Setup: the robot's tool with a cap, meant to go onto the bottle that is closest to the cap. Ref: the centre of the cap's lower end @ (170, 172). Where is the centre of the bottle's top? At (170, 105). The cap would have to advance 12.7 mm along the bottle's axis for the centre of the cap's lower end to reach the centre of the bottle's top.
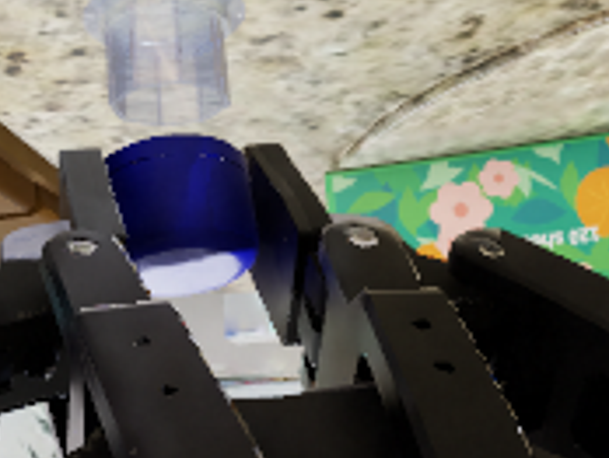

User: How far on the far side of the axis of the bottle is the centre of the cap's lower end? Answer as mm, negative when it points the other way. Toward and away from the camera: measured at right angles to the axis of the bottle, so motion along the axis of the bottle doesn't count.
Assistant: +2.8
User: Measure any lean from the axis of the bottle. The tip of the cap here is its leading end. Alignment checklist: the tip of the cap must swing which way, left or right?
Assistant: right
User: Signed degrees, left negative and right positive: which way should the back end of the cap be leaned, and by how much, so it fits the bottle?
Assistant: -3°
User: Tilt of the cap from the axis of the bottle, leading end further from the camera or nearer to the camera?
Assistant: further
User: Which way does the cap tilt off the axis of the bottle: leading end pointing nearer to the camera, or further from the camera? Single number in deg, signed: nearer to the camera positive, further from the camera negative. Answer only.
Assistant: -11
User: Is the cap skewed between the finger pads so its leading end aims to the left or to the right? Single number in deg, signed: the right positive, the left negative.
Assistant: +1
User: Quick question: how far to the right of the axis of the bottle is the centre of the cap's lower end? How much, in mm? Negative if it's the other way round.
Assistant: -0.7
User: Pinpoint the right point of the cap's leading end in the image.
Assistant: (246, 164)
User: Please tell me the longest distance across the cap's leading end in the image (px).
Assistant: 154 px
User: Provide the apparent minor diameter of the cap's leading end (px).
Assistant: 73 px
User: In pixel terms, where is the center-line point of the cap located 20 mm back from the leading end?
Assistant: (180, 270)
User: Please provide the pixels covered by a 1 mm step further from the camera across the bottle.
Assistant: 2.0
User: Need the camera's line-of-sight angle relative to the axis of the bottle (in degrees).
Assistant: 68 degrees
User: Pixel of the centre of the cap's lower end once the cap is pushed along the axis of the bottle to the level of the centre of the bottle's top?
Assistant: (166, 110)
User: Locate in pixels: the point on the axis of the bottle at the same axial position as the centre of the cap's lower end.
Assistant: (173, 168)
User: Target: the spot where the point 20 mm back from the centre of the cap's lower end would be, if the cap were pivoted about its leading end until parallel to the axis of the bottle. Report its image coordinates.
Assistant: (175, 276)
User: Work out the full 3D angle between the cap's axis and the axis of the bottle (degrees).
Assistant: 11 degrees
